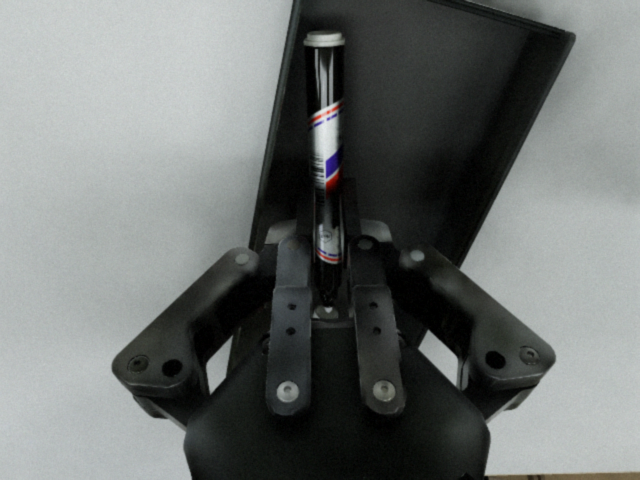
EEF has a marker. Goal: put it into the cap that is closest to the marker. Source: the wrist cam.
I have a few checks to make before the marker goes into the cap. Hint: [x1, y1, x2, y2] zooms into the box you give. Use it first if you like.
[290, 260, 390, 360]
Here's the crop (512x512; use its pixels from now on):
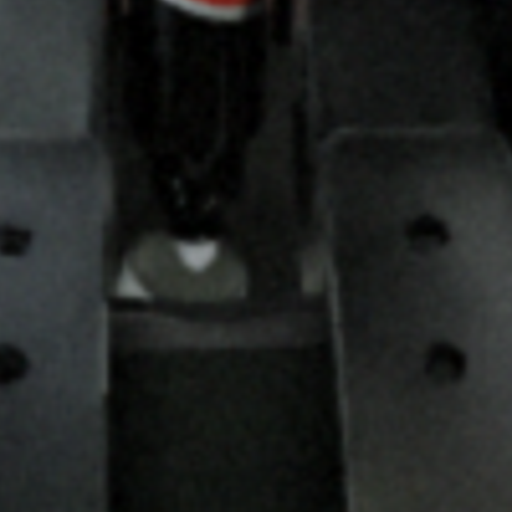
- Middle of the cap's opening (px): (187, 266)
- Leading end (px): (197, 266)
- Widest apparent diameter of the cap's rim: 106 px
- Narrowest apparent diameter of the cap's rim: 69 px
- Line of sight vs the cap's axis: 50°
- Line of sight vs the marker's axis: 48°
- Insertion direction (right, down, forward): [-0.23, 0.82, 0.52]
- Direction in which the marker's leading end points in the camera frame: [0.02, 0.84, 0.54]
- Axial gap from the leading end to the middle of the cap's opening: 4.7 mm
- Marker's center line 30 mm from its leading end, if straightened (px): (268, 45)
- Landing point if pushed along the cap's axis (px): (186, 298)
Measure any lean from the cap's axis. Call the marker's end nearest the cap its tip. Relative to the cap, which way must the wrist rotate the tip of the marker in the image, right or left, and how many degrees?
Left, 14 degrees
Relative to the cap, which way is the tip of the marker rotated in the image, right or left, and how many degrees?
Right, 14 degrees
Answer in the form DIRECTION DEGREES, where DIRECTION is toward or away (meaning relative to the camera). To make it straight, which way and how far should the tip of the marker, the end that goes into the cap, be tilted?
toward 3
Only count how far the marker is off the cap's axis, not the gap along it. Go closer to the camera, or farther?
Farther.
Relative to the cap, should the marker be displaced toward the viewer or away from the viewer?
Away from the viewer
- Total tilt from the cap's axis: 14°
